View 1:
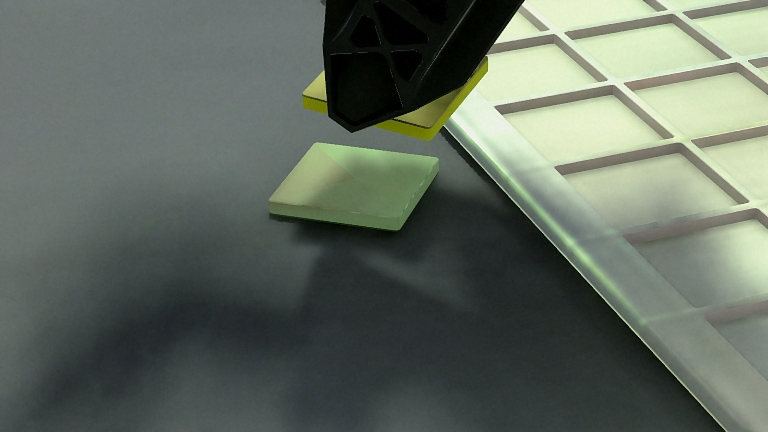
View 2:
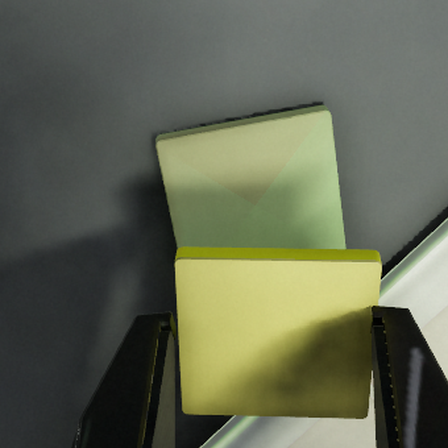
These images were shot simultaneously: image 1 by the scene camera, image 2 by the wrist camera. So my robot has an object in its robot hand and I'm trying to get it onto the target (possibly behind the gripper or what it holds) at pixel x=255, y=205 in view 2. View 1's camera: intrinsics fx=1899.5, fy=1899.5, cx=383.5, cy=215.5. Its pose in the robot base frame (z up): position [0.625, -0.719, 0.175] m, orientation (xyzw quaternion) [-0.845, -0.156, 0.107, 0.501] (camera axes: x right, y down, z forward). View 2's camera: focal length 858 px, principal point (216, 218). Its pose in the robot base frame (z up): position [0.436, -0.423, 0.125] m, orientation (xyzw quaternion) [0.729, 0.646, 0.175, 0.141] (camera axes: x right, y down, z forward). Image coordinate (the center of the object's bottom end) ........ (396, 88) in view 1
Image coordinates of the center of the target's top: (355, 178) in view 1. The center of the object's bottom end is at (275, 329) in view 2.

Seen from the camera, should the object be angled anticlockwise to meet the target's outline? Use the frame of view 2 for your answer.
Yes

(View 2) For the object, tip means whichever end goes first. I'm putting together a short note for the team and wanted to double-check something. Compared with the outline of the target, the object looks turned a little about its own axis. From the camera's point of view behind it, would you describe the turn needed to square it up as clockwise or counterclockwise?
Counterclockwise

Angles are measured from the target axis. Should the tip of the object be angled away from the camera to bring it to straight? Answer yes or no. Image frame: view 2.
yes

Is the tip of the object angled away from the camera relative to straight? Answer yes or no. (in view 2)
no

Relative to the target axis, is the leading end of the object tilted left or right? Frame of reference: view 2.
right

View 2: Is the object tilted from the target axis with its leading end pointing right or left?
right

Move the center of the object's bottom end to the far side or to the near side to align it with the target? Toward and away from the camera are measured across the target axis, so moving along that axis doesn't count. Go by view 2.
near side

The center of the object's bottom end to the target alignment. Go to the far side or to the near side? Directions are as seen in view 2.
near side

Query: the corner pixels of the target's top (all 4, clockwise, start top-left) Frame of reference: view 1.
(314, 141), (440, 156), (398, 218), (266, 200)

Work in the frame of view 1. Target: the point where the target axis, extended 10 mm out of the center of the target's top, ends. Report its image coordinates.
(353, 132)

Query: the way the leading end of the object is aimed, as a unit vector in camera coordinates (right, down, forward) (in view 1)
[0.02, 0.80, 0.60]

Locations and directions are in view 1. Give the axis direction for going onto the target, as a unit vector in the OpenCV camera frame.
[0.03, 0.88, 0.48]

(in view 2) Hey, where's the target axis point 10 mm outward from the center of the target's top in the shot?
(263, 234)

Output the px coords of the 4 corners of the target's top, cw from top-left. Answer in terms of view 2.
(153, 141), (331, 109), (348, 264), (185, 293)

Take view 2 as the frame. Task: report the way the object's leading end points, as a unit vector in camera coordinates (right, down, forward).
[0.06, -0.50, 0.87]

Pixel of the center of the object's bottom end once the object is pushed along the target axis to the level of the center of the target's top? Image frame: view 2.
(258, 258)

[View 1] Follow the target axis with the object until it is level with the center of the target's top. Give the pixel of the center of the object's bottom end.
(398, 186)
